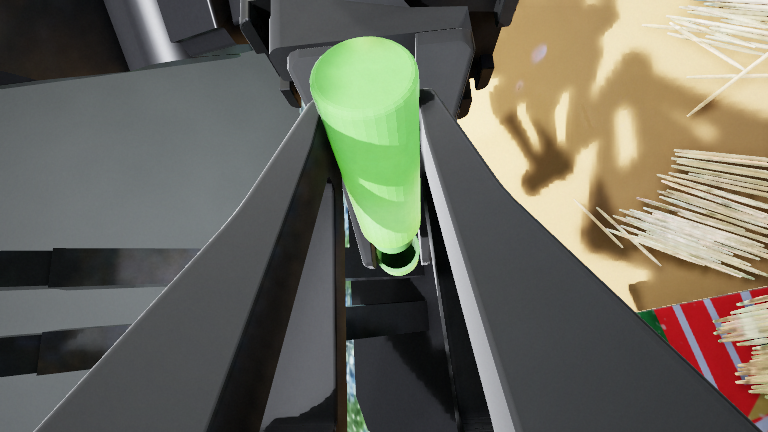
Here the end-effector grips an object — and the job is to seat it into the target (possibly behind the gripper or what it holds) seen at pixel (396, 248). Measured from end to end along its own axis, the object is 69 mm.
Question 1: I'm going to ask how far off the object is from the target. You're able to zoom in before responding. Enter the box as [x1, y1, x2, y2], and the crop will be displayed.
[320, 120, 500, 300]
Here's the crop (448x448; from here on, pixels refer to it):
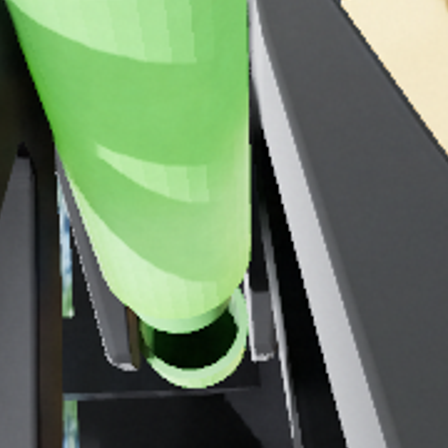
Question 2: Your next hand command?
Swing the object's back end 14 degrees toward the bottom of the picture, pivoting on its leading end. Move the object 1.8 mm toward the bottom of the picture. Then slide it straight in.
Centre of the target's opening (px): (189, 320)
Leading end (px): (179, 281)
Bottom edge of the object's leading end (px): (179, 333)
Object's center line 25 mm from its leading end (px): (163, 190)
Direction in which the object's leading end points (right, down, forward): [0.09, 0.44, 0.89]
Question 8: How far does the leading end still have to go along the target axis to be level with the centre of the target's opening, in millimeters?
Hard to tell when looking along the axis: probably 18 to 33 mm. A side view would settle it.
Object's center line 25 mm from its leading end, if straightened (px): (168, 241)
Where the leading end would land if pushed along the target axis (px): (187, 309)
